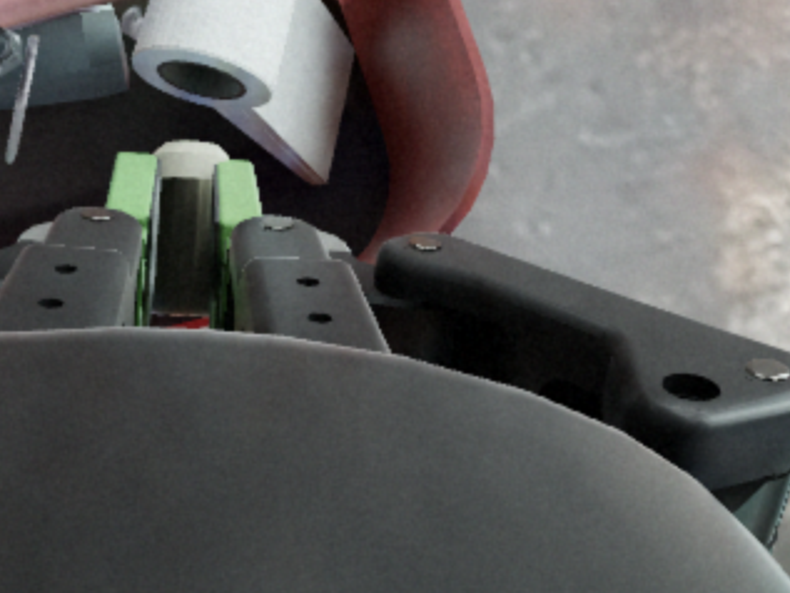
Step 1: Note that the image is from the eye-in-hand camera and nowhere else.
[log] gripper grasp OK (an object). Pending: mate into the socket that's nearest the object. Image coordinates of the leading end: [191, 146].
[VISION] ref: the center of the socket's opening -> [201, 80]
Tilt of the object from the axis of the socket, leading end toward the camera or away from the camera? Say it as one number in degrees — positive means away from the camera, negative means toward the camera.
-5
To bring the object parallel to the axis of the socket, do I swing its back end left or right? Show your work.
Leading end at [191, 146]
20 mm back along its center line: [185, 259]
If it were straight, that would be at [161, 254]
The difference has a component of 24.5 px right
At about 5.83 px/mm, that's 24.5 / 5.83 = 4.2 mm
Its back end leans asin(4.2 / 20) = 12° that way, so its leading end points left
Final answer: left
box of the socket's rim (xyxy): [162, 63, 240, 97]
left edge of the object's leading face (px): [155, 144]
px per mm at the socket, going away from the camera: 1.9
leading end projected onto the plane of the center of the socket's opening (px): [210, 79]
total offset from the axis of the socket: 2.5 mm
